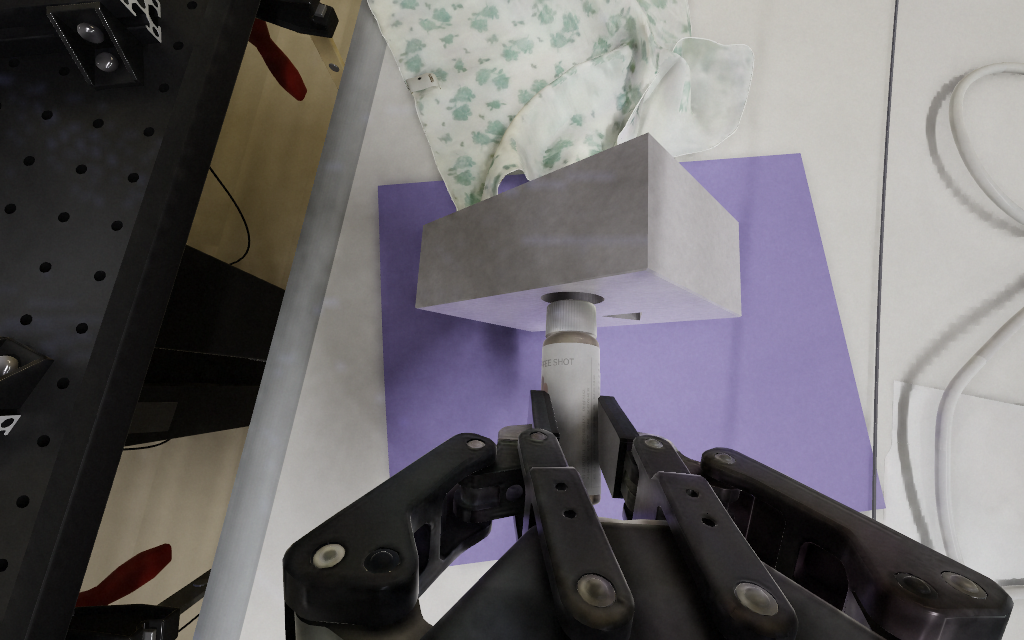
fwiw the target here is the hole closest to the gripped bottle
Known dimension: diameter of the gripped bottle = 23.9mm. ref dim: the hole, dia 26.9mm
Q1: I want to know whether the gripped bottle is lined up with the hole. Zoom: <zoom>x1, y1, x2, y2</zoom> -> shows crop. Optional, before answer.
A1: <zoom>440, 240, 730, 530</zoom>
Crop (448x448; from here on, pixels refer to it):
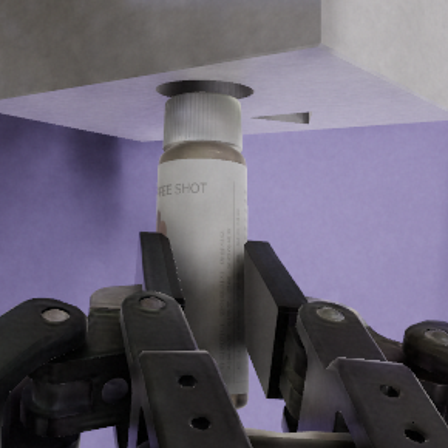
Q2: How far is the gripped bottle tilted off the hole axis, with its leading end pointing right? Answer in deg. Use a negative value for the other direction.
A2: -1.4
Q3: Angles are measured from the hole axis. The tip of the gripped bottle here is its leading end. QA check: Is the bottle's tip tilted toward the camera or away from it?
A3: The tip is tilted 6.6° away from the camera.
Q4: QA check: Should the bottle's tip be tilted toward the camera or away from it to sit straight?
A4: The tip should be tilted 6.6° toward the camera.
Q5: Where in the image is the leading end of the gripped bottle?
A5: (202, 102)
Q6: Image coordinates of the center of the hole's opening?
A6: (204, 91)
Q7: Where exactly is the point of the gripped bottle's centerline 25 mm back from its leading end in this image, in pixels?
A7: (201, 191)
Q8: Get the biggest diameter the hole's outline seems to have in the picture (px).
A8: 99
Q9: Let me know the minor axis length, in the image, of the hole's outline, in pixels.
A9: 21
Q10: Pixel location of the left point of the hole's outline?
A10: (155, 89)
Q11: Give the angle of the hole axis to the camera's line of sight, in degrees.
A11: 77.6
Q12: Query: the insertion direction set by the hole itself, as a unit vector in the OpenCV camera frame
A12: [0.06, -0.99, 0.16]
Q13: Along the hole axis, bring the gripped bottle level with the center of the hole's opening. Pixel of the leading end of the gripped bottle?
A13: (202, 93)
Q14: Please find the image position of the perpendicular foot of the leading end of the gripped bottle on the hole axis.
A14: (203, 101)
